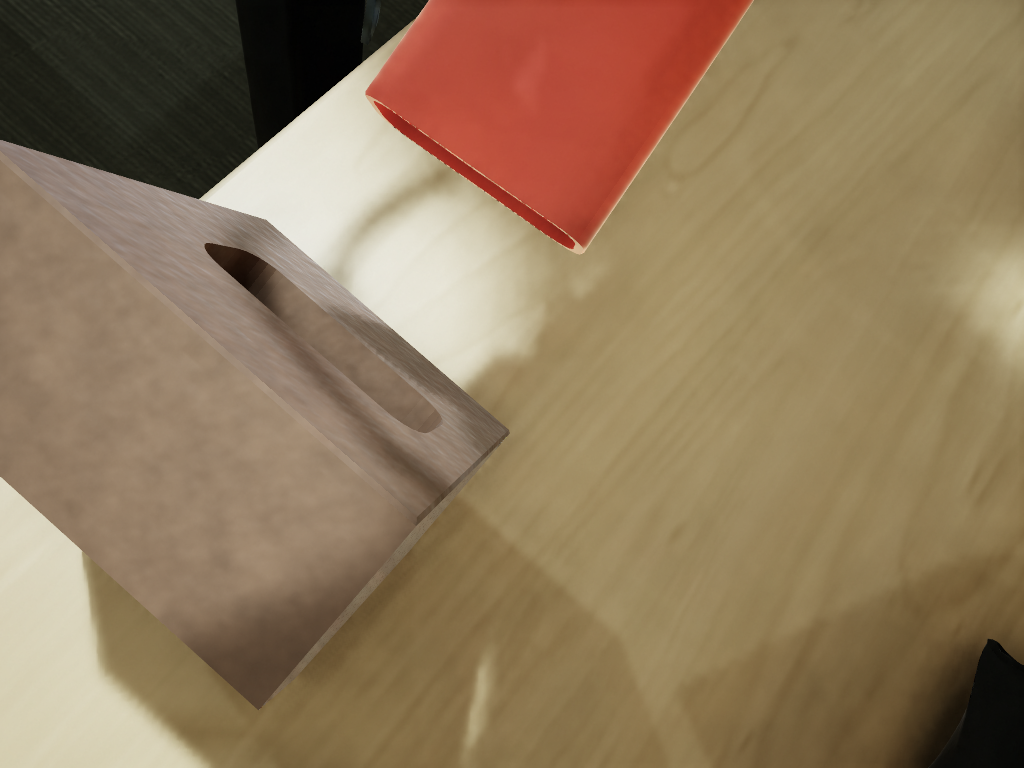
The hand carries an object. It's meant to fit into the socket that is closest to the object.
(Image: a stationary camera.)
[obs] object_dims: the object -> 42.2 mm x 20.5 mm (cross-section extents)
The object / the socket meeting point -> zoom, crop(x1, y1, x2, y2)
crop(10, 0, 640, 630)
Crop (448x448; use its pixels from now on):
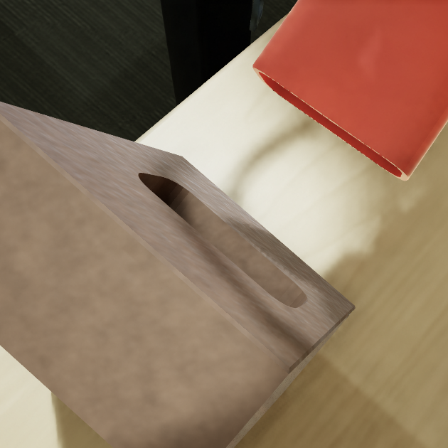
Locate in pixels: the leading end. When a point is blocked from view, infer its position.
(331, 127)
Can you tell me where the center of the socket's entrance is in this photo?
(227, 239)
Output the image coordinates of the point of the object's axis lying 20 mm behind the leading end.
(381, 54)
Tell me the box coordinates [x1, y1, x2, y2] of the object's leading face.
[251, 67, 408, 183]
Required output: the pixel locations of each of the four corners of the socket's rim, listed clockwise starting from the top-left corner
(126, 169), (176, 179), (313, 298), (289, 312)
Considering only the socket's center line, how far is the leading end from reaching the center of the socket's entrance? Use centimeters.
3.60 cm
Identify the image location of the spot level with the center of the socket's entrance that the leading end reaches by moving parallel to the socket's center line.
(233, 247)
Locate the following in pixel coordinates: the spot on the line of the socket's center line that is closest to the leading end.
(322, 121)
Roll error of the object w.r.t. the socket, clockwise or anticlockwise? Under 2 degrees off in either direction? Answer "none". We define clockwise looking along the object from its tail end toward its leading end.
anticlockwise
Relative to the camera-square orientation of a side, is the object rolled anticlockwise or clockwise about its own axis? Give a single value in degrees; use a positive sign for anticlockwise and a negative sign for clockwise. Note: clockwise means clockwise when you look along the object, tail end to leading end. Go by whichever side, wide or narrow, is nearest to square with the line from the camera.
-9.3
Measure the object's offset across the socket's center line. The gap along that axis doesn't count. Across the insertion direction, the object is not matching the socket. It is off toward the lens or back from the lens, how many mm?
Toward the lens, 2.8 mm.
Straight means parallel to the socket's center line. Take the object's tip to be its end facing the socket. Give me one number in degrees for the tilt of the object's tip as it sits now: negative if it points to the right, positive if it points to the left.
-4.4°
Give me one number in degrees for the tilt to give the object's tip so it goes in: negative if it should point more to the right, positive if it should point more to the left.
+4.4°
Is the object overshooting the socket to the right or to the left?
right
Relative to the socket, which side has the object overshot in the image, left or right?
Right
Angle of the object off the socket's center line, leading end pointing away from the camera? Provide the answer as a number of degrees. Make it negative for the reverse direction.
-6.3
